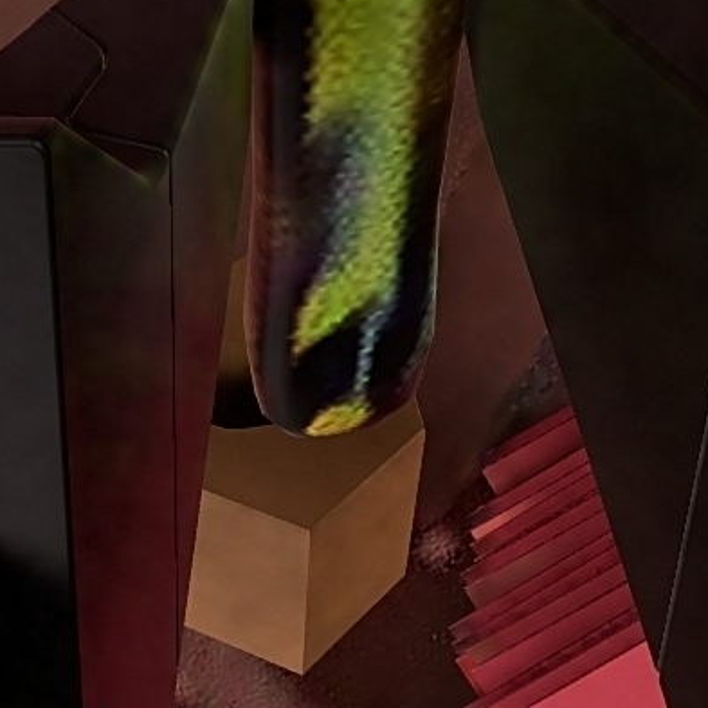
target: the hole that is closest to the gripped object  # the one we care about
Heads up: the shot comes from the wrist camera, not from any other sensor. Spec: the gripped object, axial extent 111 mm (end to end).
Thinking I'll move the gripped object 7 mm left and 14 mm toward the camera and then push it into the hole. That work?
Not yet. That move goes the wrong way. Tilt the gripped object's rear end 4° toward the camera, pivoting on its leading end. Shift the gripped object 7 mm left and 14 mm away from the camera. Then slide it straight in.

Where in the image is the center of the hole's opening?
[277, 377]

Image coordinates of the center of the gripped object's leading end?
[332, 415]

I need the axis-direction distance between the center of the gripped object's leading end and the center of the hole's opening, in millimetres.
17 mm

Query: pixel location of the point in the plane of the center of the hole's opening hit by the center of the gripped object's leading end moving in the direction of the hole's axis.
[327, 494]

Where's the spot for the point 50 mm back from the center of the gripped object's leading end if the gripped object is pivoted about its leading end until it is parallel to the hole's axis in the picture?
[353, 100]

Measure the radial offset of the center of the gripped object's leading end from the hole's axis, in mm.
15 mm
